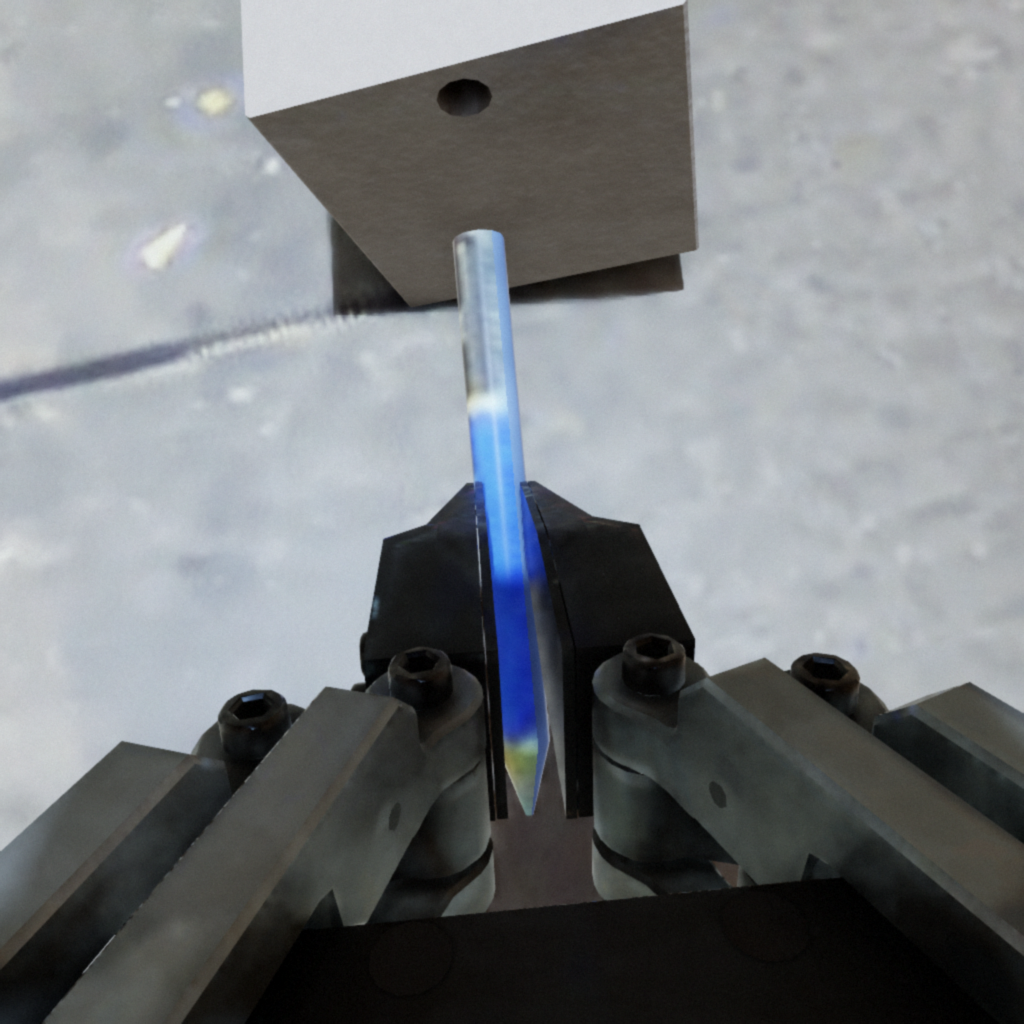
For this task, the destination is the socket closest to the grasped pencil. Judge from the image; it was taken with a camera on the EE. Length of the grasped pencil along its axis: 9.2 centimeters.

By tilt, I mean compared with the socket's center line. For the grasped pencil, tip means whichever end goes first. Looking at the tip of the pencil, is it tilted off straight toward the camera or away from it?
Toward
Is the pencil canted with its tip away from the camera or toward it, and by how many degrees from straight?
Tip toward the camera, 7.7°
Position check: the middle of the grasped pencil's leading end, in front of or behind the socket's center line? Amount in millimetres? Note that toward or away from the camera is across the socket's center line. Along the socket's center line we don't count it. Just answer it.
1.8 mm behind
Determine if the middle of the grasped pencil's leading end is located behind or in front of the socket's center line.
behind
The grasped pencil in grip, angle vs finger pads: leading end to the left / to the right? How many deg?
1.5 degrees left
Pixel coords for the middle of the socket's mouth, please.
(464, 98)
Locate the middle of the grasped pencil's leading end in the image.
(478, 240)
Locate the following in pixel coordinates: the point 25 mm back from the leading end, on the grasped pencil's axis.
(491, 391)
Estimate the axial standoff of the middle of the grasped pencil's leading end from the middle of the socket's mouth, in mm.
24.8
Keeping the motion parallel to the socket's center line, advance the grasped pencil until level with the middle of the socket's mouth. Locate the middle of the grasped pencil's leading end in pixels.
(465, 105)
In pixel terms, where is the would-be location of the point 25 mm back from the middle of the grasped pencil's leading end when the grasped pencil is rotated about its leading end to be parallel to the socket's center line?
(492, 385)
